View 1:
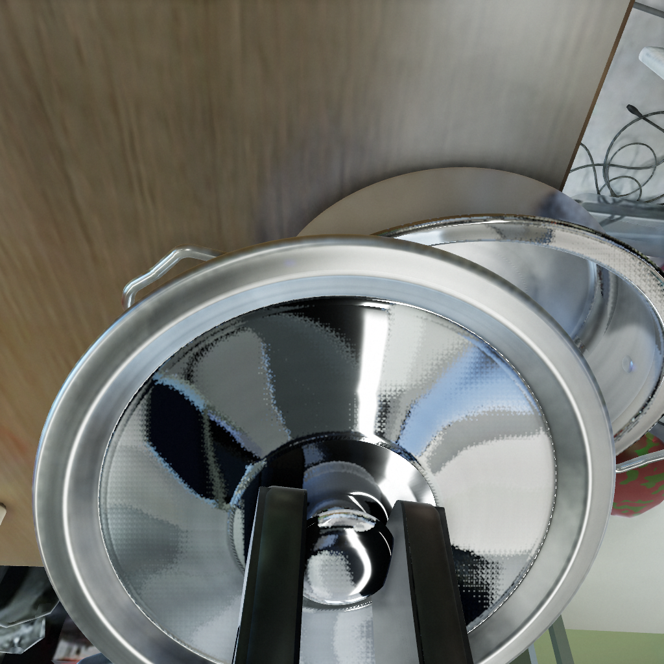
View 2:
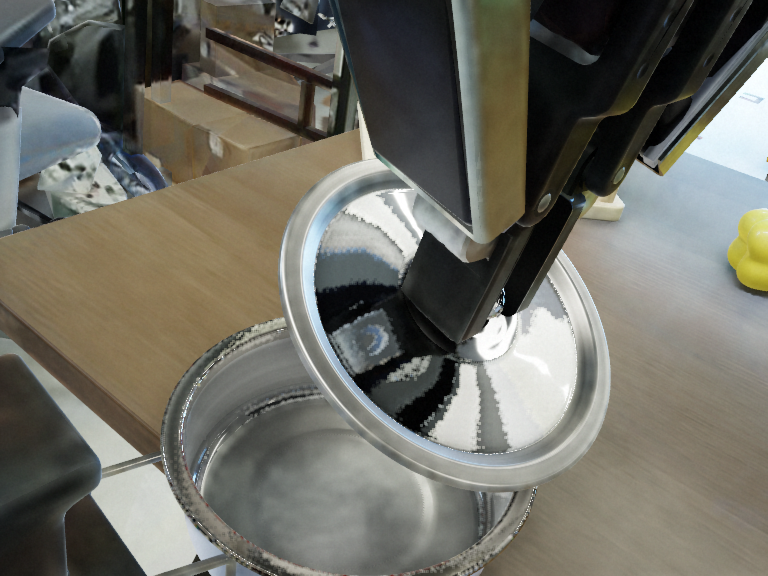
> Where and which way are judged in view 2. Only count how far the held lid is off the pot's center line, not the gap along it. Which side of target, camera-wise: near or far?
Far.
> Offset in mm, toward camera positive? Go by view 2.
-19.2 mm
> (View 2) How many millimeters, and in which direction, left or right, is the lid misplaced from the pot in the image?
18.9 mm, right
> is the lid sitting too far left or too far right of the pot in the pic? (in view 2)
too far right
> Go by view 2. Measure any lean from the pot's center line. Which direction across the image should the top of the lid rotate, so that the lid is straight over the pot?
Left
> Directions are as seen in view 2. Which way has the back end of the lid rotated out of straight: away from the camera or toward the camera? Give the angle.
Toward the camera, 17°
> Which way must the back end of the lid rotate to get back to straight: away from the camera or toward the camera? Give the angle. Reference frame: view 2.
Away from the camera, 17°
